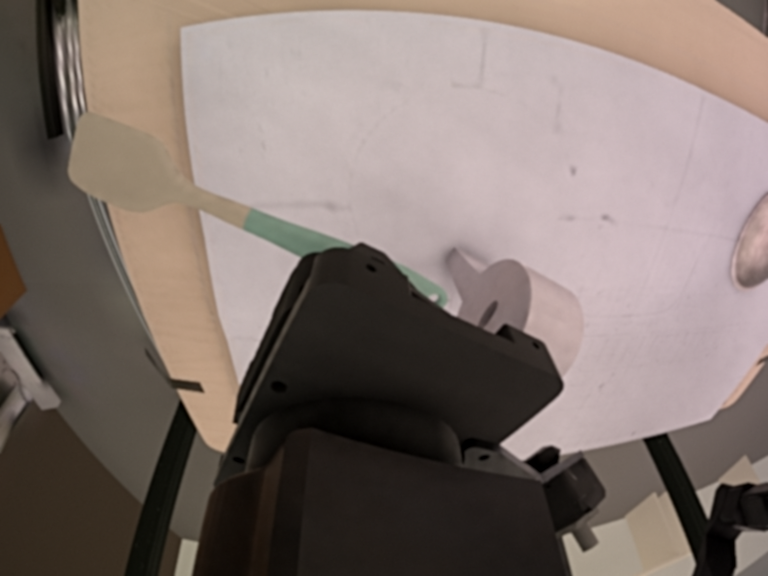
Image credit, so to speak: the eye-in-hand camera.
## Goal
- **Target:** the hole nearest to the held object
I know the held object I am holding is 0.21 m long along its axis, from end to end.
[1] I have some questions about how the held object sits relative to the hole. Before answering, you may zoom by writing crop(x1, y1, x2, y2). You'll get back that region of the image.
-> crop(420, 260, 540, 380)
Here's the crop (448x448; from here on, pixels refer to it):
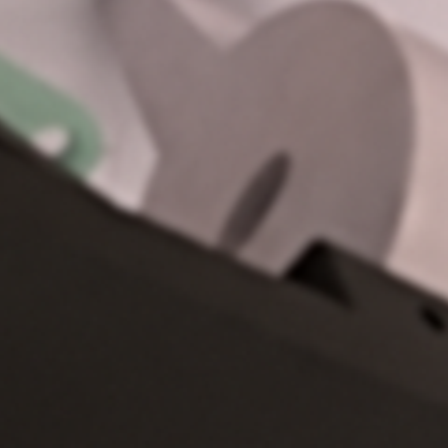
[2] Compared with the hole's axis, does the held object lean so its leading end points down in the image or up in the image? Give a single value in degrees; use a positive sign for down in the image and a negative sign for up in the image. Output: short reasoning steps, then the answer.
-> Leading end at (97, 163)
10 mm back along its center line: (36, 137)
If it were straight, that would be at (36, 138)
The difference has a component of 1.0 px up in the image
At about 7.41 px/mm, that's 1.0 / 7.41 = 0.1 mm
Its rear end leans asin(0.1 / 10) = 1° that way, so its leading end points down in the image
Answer: +1
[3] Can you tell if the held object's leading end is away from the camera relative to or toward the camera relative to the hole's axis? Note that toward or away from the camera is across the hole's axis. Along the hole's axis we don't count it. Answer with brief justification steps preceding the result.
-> Leading end at (97, 163), hole at (252, 206)
Gap along the axis ≈ 29.3 mm
Pushed straight in, it lands at (260, 231)
Its miss has a component of 16.9 px toward the camera
Scale that way ≈ 3.67 px/mm
Offset = 16.9 / 3.67 = 4.6 mm
Answer: Toward
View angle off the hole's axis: 57 deg
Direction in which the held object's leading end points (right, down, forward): [0.88, 0.37, 0.29]
